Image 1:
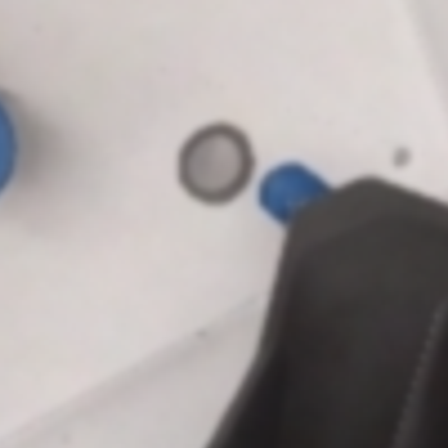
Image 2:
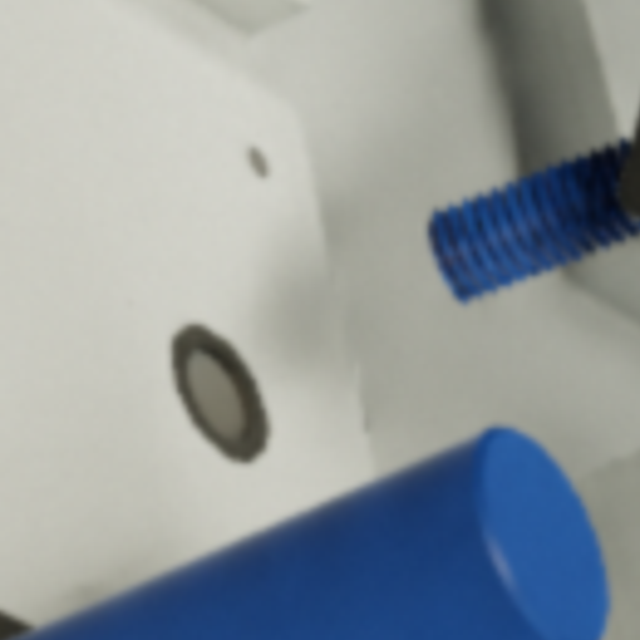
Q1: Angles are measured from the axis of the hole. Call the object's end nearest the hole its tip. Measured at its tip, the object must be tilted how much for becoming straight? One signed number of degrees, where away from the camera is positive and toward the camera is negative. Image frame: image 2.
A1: +8.2°

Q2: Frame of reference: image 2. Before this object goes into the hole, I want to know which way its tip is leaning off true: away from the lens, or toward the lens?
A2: Toward the lens

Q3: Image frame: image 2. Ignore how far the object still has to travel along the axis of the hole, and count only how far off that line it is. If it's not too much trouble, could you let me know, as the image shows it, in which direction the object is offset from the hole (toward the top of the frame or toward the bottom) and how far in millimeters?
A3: Toward the top of the frame, 2.5 mm

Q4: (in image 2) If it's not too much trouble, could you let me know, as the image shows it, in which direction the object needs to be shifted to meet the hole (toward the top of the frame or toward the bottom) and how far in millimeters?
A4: Toward the bottom of the frame, 2.5 mm

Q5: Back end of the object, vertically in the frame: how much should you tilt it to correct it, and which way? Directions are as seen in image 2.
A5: 3.3°, up
